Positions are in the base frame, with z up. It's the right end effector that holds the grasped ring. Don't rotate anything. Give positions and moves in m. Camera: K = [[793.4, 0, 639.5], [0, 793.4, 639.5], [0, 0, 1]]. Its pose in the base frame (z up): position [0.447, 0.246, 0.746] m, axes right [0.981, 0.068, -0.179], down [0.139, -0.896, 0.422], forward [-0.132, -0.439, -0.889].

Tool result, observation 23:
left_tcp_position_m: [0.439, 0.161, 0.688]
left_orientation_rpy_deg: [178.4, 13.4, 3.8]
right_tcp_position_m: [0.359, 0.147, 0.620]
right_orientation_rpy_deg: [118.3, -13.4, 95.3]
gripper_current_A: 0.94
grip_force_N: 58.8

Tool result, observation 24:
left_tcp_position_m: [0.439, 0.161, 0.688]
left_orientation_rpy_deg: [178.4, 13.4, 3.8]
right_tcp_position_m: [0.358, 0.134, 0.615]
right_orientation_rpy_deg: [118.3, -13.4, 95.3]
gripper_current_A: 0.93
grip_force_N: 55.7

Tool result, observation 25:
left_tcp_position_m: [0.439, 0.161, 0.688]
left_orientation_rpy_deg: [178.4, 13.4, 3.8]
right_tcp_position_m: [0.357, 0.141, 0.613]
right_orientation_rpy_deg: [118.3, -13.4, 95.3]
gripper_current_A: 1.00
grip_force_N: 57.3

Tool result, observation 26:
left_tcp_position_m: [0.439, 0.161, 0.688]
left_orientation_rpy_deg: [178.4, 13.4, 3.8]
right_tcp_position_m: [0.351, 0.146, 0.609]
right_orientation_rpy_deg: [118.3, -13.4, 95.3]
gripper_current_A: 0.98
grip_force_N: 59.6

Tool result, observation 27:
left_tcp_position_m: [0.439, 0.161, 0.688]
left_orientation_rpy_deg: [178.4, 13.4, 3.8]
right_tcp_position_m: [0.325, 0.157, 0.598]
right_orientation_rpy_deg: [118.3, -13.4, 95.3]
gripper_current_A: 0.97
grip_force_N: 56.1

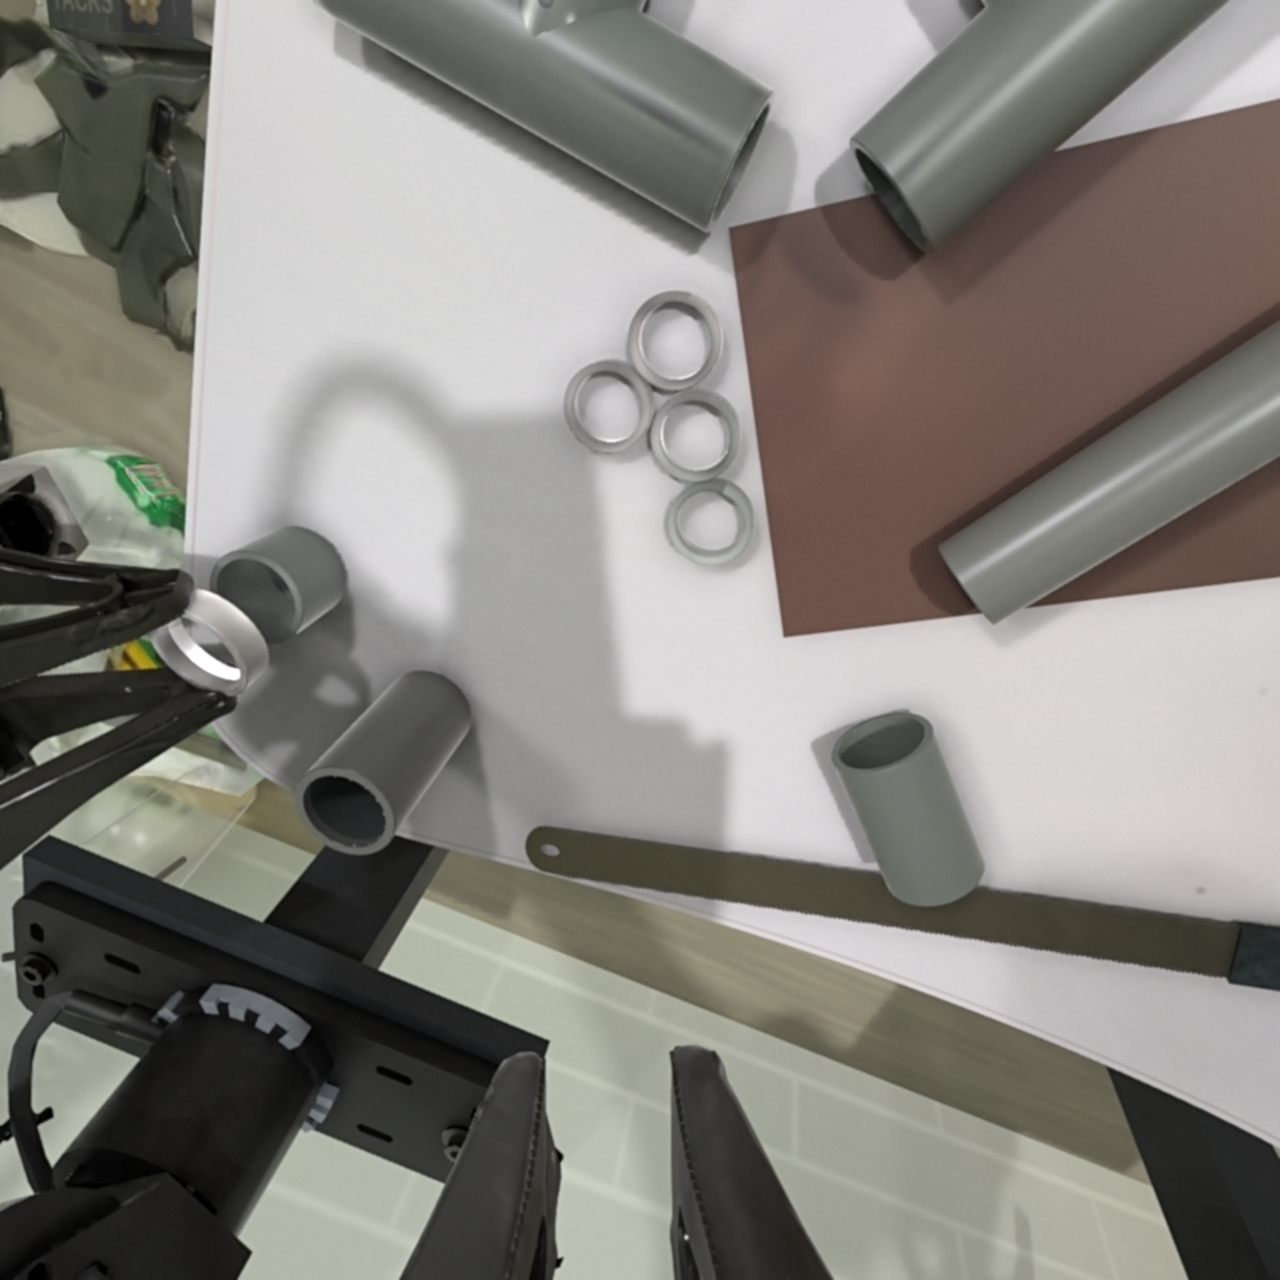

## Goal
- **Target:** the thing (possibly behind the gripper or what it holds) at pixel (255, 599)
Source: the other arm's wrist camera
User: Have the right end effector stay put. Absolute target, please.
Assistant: [0.325, 0.157, 0.598]
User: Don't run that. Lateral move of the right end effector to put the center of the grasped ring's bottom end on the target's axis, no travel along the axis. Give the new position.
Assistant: [0.323, 0.158, 0.598]
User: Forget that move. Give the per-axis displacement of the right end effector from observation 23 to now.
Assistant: [-0.034, 0.010, -0.022]
